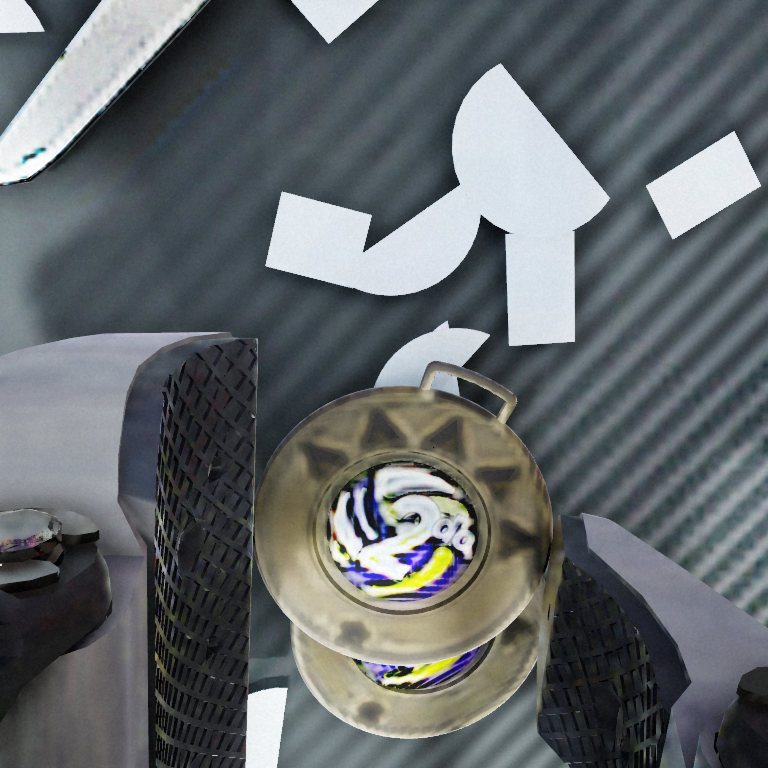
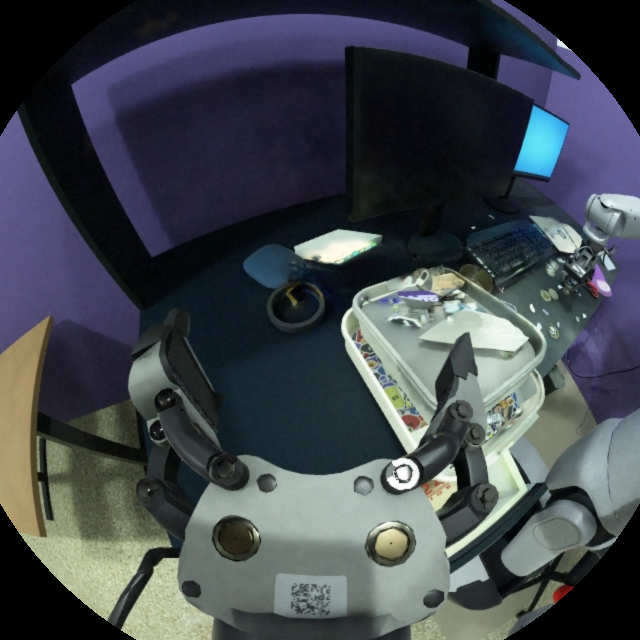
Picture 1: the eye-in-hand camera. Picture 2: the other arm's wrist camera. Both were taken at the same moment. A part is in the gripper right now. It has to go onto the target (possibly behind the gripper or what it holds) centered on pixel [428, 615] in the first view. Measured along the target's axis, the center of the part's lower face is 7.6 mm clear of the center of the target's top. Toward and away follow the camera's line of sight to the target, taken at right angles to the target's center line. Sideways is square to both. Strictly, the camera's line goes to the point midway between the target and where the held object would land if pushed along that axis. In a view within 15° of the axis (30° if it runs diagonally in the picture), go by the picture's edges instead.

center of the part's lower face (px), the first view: (407, 516)
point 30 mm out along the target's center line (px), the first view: (481, 762)
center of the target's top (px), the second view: (567, 291)
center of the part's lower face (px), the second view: (569, 287)
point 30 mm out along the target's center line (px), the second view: (572, 285)
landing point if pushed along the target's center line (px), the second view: (568, 288)
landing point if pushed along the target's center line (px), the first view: (398, 494)
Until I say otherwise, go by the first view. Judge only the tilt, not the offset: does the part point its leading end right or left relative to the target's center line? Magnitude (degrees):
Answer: right, 8°
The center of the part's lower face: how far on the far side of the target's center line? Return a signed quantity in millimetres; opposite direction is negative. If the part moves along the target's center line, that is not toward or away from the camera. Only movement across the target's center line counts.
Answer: -18.9
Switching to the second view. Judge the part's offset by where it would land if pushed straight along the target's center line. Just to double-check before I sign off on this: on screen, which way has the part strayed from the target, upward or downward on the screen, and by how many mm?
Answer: Upward, 3.2 mm
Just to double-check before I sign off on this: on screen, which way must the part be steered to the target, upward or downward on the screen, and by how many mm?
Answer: Downward, 3.2 mm
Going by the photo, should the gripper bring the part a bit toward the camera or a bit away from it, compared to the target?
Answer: A bit toward the camera, 18.7 mm.
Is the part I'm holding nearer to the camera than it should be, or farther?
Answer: It's farther than it should be.
